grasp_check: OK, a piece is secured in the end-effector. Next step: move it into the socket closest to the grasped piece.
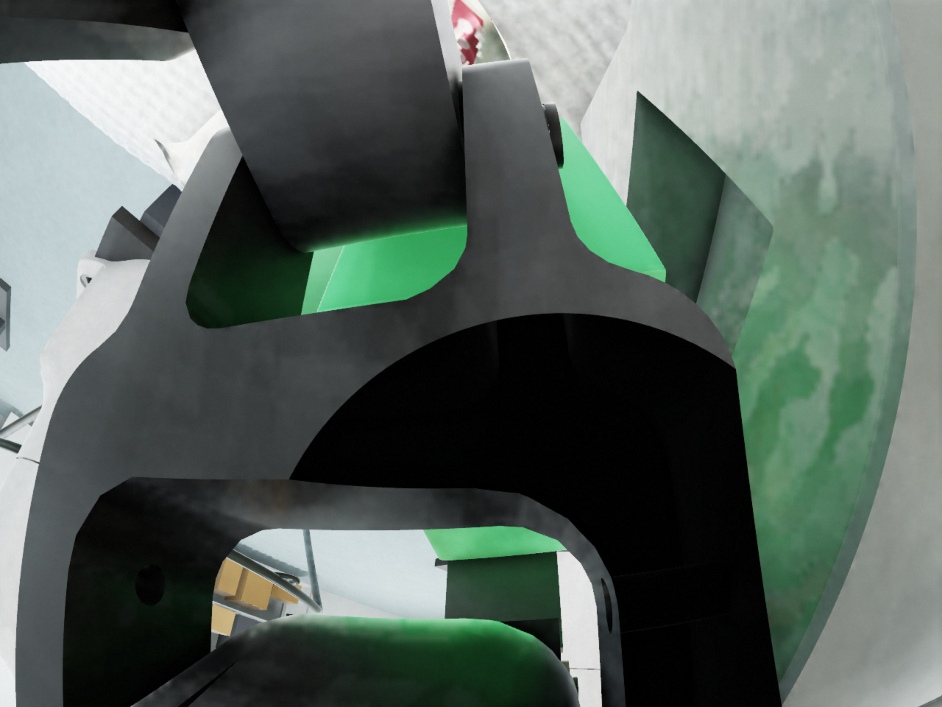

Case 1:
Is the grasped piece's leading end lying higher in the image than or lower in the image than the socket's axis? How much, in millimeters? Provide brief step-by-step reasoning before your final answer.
Leading end at (601,323), socket at (651,309)
Gap along the axis ≈ 8.5 mm
Pushed straight in, it lands at (644,324)
Its miss has a component of 15.6 px down in the image
Scale that way ≈ 5.35 px/mm
Offset = 15.6 / 5.35 = 2.9 mm
Answer: Lower, 2.9 mm
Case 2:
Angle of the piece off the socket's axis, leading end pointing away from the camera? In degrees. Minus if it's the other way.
1
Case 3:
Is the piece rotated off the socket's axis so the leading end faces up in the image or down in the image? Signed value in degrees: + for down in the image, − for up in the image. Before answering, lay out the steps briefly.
Leading end at (601,323)
10 mm back along its center line: (550,329)
If it were straight, that would be at (549,321)
The difference has a component of 7.6 px down in the image
At about 5.28 px/mm, that's 7.6 / 5.28 = 1.4 mm
Its tail end leans asin(1.4 / 10) = 8° that way, so its leading end points up in the image
Answer: -8
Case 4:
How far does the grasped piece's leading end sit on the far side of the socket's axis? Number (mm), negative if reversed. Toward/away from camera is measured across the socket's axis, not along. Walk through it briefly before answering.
Leading end at (601,323), socket at (651,309)
Gap along the axis ≈ 8.5 mm
Pushed straight in, it lands at (644,324)
Its miss has a component of 6.8 px away from the camera
Scale that way ≈ 1.35 px/mm
Offset = 6.8 / 1.35 = 5.0 mm
Answer: 5.0
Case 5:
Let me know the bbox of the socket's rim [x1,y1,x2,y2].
[607, 89, 774, 554]
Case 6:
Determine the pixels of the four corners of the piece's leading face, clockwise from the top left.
(564,117), (666,266), (622,542), (577,343)
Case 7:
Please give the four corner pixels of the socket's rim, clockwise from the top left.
(636,89), (774,227), (639,554), (607,337)
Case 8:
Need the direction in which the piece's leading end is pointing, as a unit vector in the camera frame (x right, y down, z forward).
[0.99, -0.12, -0.10]
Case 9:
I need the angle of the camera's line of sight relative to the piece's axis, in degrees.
80°
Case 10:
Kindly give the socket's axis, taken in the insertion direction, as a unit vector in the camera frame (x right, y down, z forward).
[0.99, 0.02, -0.11]
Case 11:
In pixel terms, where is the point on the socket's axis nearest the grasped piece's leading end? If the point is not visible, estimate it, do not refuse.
(606,307)
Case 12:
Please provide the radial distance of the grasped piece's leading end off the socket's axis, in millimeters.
5.8 mm
